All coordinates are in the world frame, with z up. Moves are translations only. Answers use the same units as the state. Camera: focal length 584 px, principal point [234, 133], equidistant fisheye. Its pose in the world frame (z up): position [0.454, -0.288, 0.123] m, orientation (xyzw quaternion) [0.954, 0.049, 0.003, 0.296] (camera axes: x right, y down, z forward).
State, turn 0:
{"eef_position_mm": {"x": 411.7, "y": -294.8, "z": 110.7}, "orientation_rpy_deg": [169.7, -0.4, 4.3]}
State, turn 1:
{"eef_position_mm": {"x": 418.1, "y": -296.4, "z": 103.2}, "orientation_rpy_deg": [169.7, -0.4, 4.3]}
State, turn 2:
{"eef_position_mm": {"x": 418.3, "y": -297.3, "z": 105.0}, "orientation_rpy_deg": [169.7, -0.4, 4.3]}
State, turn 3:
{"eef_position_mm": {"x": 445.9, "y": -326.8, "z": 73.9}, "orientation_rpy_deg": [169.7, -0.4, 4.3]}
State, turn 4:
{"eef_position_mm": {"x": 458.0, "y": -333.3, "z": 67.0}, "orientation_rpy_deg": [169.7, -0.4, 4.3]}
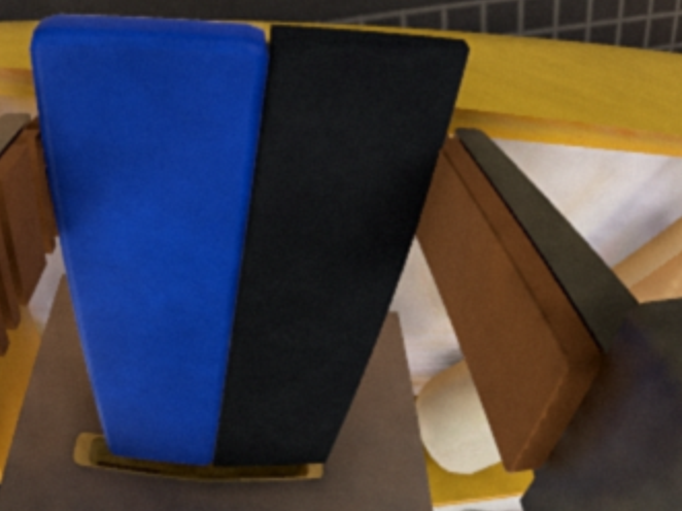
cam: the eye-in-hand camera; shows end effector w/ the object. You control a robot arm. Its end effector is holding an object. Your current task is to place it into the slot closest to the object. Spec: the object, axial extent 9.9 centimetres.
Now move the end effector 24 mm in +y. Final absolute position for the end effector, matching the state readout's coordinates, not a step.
{"x": 458.0, "y": -309.3, "z": 67.0}
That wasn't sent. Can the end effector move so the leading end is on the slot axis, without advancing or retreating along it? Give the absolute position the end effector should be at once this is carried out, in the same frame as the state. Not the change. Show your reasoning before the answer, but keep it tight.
Now at {"x": 458.0, "y": -333.3, "z": 67.0}
Move by {"x": -3.9, "y": 0.2, "z": 0.4}
x: 458.0 - 3.9 = 454.1
y: -333.3 + 0.2 = -333.1
z: 67.0 + 0.4 = 67.4
Answer: {"x": 454.1, "y": -333.1, "z": 67.4}
